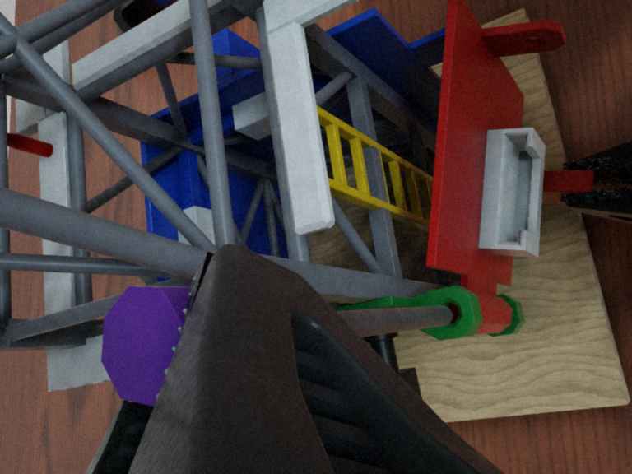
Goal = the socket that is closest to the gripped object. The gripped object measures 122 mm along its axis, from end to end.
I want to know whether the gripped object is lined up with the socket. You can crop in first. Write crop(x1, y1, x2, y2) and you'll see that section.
crop(380, 250, 480, 350)
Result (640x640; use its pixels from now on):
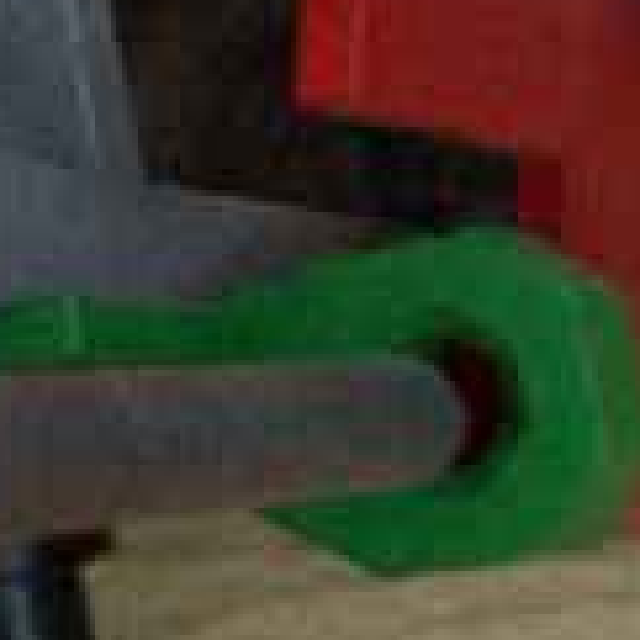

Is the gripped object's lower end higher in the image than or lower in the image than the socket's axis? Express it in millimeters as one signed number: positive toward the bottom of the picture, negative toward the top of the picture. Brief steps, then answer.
Leading end at (445, 415), socket at (430, 403)
Gap along the axis ≈ 3.0 mm
Pushed straight in, it lands at (464, 416)
Its miss has a component of 12.1 px toward the bottom of the picture
Scale that way ≈ 20.75 px/mm
Offset = 12.1 / 20.75 = 0.6 mm
So: 0.6

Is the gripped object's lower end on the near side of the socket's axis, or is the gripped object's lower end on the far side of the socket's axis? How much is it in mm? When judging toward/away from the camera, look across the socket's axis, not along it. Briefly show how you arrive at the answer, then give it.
Leading end at (445, 415), socket at (430, 403)
Gap along the axis ≈ 3.0 mm
Pushed straight in, it lands at (464, 416)
Its miss has a component of 35.1 px to the near side
Scale that way ≈ 20.08 px/mm
Offset = 35.1 / 20.08 = 1.7 mm
So: 1.7 mm to the near side

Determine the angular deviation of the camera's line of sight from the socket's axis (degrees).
19

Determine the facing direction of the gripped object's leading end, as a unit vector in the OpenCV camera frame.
[0.52, 0.08, 0.85]

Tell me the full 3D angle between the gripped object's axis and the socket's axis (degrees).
3
